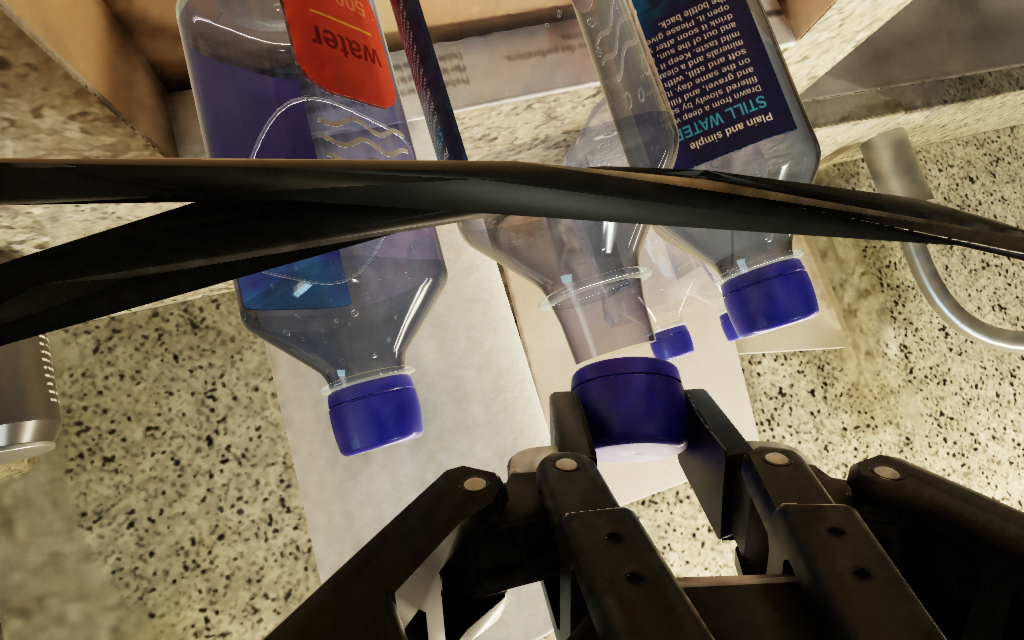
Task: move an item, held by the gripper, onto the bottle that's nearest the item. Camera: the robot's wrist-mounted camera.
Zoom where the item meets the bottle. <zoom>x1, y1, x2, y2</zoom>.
<zoom>530, 310, 690, 470</zoom>
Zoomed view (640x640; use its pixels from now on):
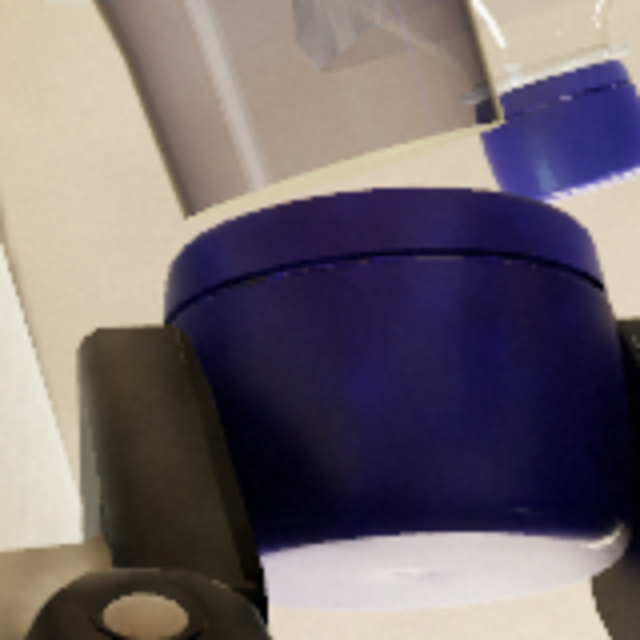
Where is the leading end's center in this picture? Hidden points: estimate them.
(376, 256)
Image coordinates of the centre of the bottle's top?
(342, 173)
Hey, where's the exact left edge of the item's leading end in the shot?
(166, 277)
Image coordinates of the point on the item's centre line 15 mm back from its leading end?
(398, 471)
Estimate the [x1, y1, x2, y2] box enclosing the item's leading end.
[165, 182, 595, 318]
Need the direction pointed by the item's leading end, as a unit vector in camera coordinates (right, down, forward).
[-0.02, -0.92, 0.40]
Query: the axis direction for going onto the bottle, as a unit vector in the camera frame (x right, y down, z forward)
[-0.29, -0.95, 0.15]
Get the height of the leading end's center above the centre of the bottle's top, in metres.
0.0061 m
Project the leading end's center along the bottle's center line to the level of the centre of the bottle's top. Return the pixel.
(348, 171)
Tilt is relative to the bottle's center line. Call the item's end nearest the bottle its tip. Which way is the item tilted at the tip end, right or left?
Right
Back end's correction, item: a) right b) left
a
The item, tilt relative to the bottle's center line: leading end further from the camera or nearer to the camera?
further
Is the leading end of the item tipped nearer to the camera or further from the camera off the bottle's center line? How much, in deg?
further, 17.6°
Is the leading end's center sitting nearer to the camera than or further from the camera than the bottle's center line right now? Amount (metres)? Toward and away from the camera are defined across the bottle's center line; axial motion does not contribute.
Unclear from this view: probably between 0.0100 m nearer and 0.0130 m further. I'd look again from closer, or from another side.
